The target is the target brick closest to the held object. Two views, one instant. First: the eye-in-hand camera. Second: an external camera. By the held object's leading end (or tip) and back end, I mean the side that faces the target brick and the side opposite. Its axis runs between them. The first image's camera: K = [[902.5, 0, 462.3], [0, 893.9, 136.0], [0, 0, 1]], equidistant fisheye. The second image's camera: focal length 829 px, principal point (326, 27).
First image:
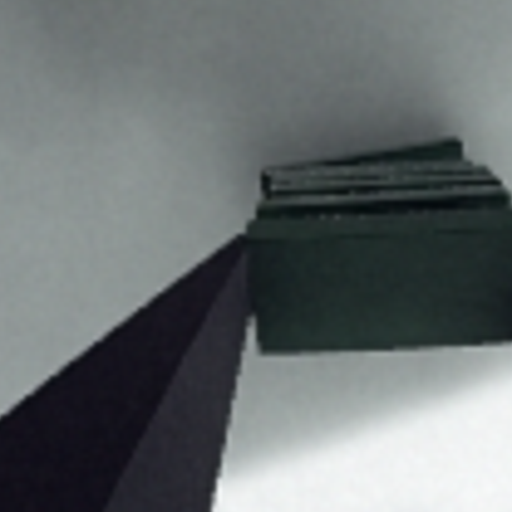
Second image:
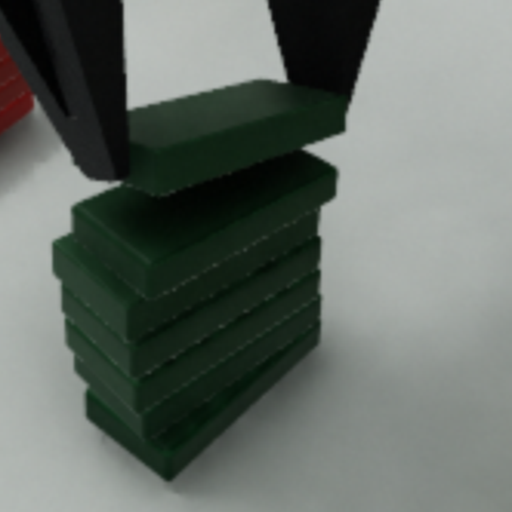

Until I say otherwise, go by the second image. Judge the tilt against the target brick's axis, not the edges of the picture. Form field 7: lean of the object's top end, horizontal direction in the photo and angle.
Left, 3°
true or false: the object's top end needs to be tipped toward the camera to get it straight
true
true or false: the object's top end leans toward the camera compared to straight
false
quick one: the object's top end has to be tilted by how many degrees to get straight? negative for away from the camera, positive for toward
+13°
